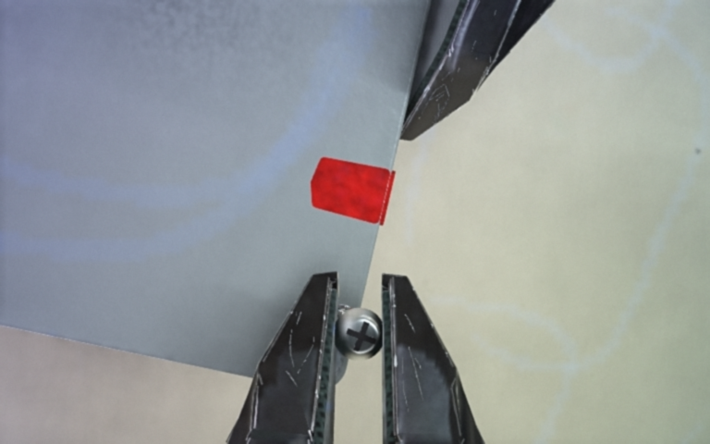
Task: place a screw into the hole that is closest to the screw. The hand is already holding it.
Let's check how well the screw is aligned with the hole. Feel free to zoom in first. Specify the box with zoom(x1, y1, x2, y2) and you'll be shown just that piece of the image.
zoom(200, 204, 440, 444)
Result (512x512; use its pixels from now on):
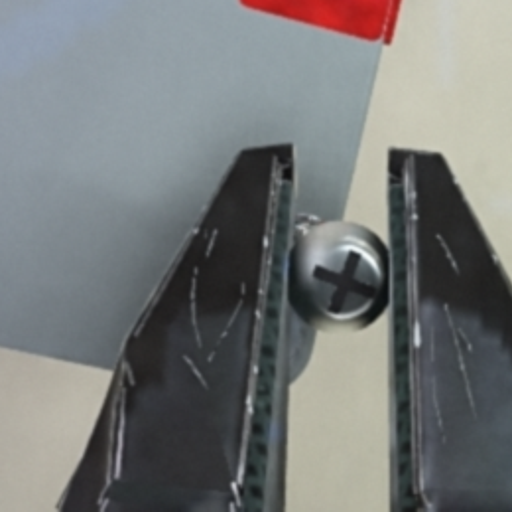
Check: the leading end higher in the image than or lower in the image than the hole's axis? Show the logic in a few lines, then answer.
Leading end at [300, 239], hole at [249, 332]
Gap along the axis ≈ 1.5 mm
Pushed straight in, it lands at [298, 237]
Its miss has a component of 94.6 px toward the top of the picture
Scale that way ≈ 12.72 px/mm
Offset = 94.6 / 12.72 = 7.4 mm
Final answer: Higher
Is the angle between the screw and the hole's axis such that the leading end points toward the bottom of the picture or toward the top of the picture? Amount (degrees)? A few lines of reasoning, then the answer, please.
Leading end at [300, 239]
20 mm back along its center line: [335, 273]
If it were straight, that would be at [333, 275]
The difference has a component of 1.5 px toward the top of the picture
At about 15.17 px/mm, that's 1.5 / 15.17 = 0.1 mm
Its tail end leans asin(0.1 / 20) = 0° that way
Final answer: 0°
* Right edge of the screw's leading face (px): [328, 238]
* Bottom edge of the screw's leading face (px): [300, 267]
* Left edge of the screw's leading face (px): [273, 239]
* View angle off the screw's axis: 9°
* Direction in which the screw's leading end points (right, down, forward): [-0.13, 0.01, 0.99]
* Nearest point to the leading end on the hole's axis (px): [250, 335]
